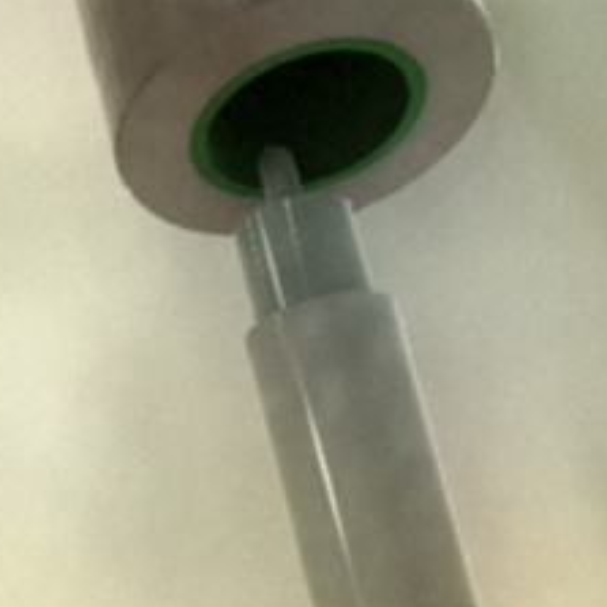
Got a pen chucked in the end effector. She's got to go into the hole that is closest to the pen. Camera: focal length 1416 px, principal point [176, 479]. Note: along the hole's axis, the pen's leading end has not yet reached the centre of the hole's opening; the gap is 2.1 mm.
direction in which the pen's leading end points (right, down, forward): [-0.21, -0.94, 0.28]
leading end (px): [271, 147]

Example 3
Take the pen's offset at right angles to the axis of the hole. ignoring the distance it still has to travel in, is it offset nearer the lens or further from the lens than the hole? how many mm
nearer the lens, 2 mm
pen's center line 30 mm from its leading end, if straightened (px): [379, 493]
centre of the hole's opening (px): [307, 123]
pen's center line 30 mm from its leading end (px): [368, 510]

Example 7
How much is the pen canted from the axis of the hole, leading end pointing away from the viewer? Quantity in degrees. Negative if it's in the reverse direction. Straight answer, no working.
-6
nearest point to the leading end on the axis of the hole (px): [315, 144]
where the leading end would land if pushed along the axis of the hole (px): [264, 126]
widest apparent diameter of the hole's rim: 213 px
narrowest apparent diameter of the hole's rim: 122 px
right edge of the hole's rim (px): [409, 87]
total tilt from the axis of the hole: 7°
